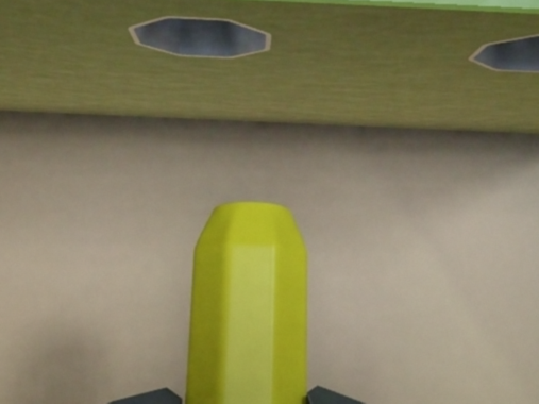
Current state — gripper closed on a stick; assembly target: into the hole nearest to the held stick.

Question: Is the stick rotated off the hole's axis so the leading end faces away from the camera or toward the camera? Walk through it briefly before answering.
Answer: If it were straight, the stick would be seen about 86° from end-on
It's seen about 76° from end-on
Its back end leans 86 - 76 = 10° toward the camera, so its leading end points away from the camera
Final answer: Away
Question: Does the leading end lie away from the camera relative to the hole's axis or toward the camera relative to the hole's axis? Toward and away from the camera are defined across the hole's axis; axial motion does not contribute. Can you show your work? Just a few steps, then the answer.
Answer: Leading end at (252, 210), hole at (201, 39)
Gap along the axis ≈ 28.1 mm
Pushed straight in, it lands at (259, 40)
Its miss has a component of 2.3 px toward the camera
Scale that way ≈ 1.68 px/mm
Offset = 2.3 / 1.68 = 1.4 mm
Final answer: Toward
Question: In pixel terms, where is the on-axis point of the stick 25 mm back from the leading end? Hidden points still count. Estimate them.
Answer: (246, 376)
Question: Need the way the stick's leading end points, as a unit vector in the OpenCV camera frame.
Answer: [0.02, -0.93, 0.37]
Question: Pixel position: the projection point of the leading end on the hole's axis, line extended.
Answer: (191, 208)
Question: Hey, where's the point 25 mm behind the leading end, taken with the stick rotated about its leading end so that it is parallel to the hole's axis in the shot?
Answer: (244, 375)
